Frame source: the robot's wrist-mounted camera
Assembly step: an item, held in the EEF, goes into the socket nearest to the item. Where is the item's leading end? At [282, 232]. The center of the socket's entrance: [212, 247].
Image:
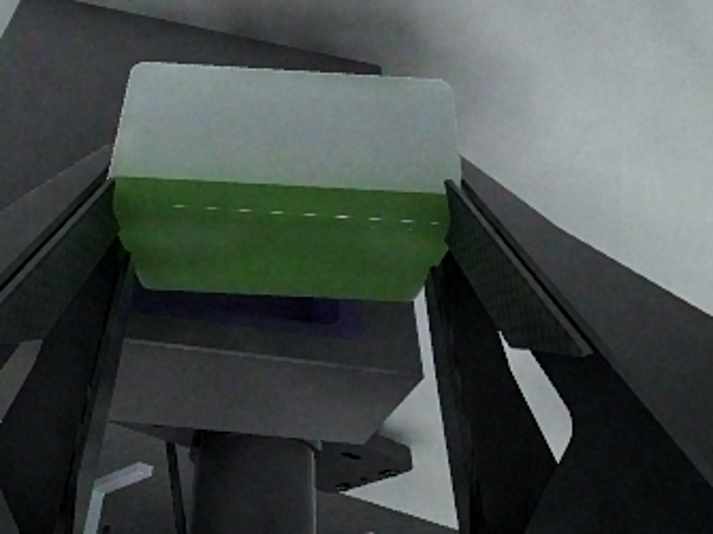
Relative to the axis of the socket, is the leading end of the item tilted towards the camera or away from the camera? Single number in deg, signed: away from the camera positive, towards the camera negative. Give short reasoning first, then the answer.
If it were straight, the item would be seen about 38° from end-on
It's seen about 23° from end-on
Its tail end leans 38 - 23 = 15° towards the camera, so its leading end points away from the camera
=> 15
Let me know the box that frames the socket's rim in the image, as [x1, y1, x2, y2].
[58, 173, 340, 326]
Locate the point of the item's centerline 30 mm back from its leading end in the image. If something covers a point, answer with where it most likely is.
[288, 159]
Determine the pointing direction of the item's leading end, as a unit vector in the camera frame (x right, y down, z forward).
[-0.06, 0.54, 0.84]
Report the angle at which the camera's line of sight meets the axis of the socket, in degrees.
35°
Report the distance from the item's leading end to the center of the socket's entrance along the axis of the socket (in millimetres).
8.8 mm
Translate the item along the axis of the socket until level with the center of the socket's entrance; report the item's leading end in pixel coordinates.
[272, 256]
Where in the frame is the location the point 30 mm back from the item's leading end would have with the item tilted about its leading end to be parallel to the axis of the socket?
[326, 129]
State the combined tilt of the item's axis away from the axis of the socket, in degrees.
18°
